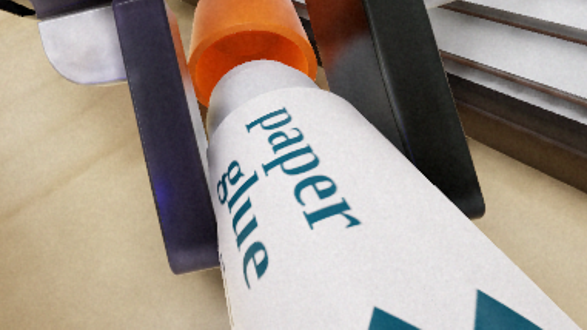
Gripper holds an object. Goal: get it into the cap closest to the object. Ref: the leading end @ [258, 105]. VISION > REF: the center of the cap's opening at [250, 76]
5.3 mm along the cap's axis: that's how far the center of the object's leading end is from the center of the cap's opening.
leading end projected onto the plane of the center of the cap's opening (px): [255, 87]
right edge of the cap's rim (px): [308, 69]
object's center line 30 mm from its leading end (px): [320, 227]
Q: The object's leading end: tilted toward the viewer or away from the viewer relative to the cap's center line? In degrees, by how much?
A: away, 14°
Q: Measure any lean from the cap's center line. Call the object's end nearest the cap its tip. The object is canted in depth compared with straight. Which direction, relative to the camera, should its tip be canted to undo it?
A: Toward the camera
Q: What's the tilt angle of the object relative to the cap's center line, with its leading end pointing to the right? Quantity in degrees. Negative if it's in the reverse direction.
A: -11
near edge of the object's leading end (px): [249, 61]
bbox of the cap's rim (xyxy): [194, 30, 308, 114]
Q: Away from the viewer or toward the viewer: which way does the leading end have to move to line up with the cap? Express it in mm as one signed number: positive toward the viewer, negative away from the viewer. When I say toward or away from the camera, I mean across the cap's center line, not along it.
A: 3.6
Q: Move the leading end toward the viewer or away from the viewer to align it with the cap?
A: toward
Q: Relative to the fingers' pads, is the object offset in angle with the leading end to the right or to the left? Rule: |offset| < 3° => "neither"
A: neither
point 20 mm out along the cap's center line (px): [260, 154]
